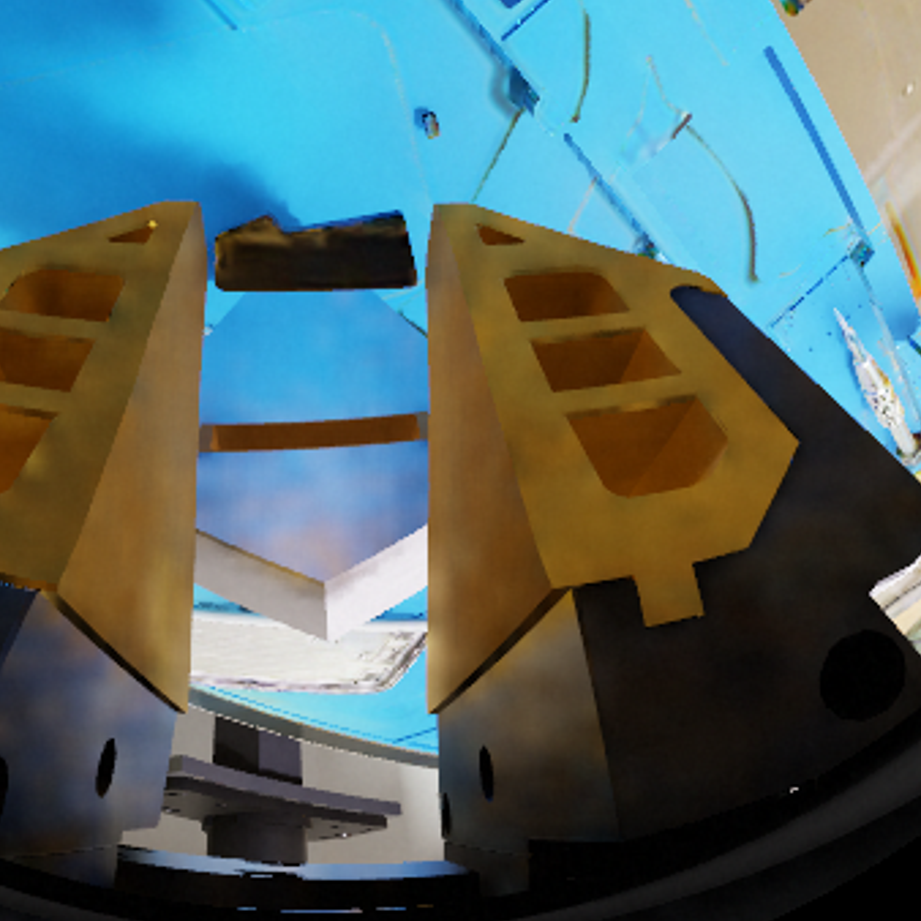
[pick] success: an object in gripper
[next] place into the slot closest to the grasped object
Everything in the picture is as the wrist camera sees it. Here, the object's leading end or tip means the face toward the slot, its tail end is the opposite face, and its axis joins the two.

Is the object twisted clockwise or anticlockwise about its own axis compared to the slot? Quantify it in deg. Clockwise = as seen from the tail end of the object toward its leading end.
3° clockwise
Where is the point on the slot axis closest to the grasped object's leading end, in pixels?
[308, 312]
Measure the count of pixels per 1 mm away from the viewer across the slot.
4.9
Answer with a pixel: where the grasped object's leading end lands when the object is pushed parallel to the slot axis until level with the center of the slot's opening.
[322, 410]
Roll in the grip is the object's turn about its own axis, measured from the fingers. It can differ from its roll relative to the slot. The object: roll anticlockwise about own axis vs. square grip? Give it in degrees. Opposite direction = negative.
0
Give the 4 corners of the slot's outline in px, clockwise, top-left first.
[212, 425], [416, 413], [421, 438], [210, 450]
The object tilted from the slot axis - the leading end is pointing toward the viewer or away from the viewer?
Toward
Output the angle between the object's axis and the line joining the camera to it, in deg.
60
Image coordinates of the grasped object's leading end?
[316, 288]
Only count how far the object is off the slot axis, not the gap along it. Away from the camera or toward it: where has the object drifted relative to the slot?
Away from it
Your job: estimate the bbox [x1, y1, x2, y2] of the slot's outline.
[210, 413, 421, 450]
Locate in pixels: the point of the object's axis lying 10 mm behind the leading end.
[315, 222]
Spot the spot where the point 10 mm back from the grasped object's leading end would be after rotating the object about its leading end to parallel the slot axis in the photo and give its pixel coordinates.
[314, 227]
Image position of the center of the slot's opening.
[315, 434]
